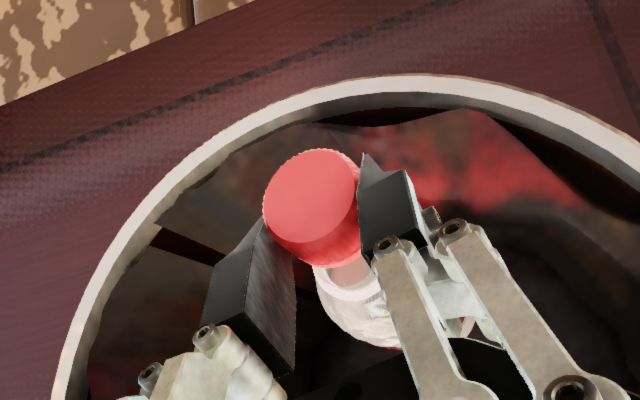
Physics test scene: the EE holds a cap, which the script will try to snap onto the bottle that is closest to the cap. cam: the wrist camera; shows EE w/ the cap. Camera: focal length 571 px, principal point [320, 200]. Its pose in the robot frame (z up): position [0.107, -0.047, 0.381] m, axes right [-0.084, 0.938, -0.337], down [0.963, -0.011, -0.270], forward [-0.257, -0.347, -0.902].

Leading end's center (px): [333, 218]
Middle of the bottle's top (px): [351, 257]
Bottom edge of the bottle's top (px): [352, 300]
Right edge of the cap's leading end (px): [382, 212]
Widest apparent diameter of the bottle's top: 86 px
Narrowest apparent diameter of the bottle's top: 81 px
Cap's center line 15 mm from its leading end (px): [311, 198]
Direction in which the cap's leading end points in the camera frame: [0.42, 0.39, 0.82]
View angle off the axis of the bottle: 20°
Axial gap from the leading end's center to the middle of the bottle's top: 49.6 mm
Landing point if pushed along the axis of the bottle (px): [375, 250]

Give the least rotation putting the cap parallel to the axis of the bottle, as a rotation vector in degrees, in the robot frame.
[-6, 7, 0]

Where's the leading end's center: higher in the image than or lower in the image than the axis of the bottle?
Higher

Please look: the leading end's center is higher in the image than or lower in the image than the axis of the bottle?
Higher

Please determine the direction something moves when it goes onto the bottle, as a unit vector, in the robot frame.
[0.00, 0.00, -1.00]

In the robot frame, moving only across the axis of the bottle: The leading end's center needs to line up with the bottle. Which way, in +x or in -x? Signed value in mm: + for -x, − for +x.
-2.8

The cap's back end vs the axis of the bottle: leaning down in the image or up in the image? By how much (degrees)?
Up, 8°

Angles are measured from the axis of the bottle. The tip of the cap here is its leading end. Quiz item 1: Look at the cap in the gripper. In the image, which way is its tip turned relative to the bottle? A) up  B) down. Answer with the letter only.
B

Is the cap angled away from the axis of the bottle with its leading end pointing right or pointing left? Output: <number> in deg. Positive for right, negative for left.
5

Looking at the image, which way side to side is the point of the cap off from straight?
Right
